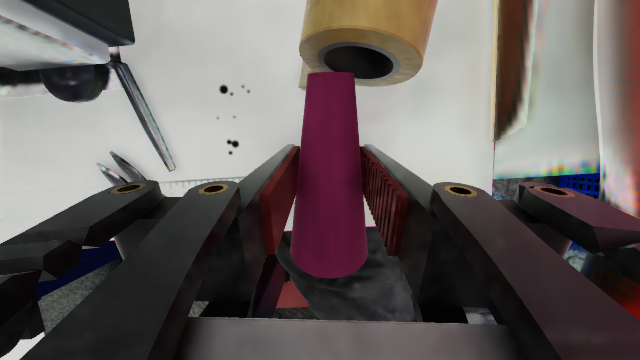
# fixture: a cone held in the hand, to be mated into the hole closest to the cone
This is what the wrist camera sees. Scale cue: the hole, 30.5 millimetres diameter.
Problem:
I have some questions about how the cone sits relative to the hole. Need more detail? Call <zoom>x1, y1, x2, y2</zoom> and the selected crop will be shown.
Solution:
<zoom>190, 0, 480, 290</zoom>
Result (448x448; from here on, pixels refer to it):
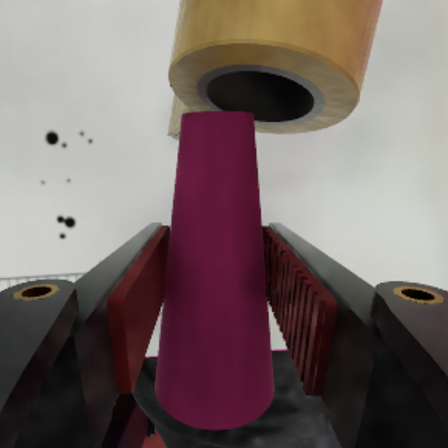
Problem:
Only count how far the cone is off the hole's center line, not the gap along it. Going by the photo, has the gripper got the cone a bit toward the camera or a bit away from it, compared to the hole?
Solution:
A bit away from the camera, 4 mm.
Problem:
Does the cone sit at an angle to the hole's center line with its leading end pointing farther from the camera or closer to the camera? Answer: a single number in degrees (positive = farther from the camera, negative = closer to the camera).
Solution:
-15.8
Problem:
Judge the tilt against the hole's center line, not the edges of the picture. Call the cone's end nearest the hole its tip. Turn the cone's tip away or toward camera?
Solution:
away
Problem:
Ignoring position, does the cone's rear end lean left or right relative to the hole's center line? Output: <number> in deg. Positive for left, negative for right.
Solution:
-10.3
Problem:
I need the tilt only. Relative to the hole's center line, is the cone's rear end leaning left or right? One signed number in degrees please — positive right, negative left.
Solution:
10.3
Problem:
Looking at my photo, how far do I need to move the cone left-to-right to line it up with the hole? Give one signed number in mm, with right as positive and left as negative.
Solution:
+11 mm
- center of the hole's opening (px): (258, 100)
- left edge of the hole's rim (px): (206, 91)
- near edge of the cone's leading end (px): (217, 110)
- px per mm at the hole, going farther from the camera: 1.6
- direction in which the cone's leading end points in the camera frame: [-0.01, -0.92, -0.39]
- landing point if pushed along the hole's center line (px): (220, 99)
